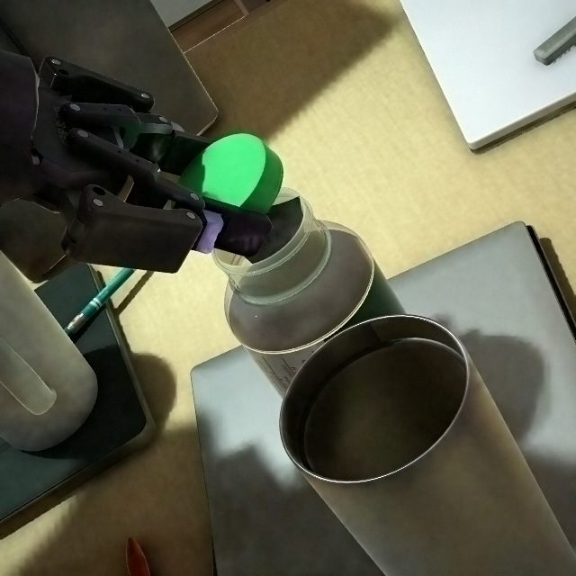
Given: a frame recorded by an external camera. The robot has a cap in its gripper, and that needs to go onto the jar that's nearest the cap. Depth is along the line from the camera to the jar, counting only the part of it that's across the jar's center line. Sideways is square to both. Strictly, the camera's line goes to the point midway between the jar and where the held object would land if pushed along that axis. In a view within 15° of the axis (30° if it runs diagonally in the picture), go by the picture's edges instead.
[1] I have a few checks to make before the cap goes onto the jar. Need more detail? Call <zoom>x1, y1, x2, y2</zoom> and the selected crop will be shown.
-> <zoom>180, 100, 400, 320</zoom>
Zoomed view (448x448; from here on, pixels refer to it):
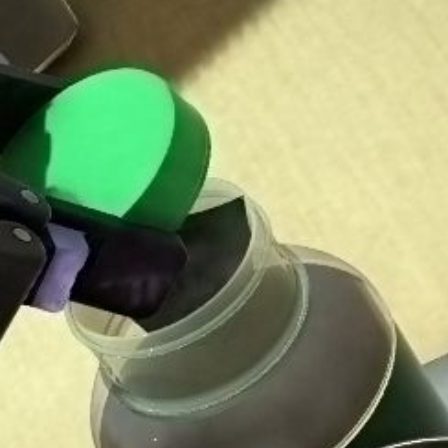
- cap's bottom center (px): (108, 195)
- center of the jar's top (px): (157, 256)
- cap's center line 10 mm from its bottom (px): (84, 171)
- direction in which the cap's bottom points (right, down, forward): [0.55, 0.54, 0.64]
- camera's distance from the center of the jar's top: 67.4 cm
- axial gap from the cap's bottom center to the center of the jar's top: 7 mm
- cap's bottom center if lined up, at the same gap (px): (145, 237)
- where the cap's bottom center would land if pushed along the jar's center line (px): (121, 214)

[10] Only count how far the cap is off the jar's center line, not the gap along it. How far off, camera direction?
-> 22 mm too far from the camera.

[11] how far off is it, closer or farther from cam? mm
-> farther, 22 mm

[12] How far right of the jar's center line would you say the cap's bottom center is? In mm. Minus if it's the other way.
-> -2

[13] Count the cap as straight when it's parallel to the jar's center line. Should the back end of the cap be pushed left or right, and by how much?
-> Right, 9°

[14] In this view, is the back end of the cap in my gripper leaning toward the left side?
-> Yes
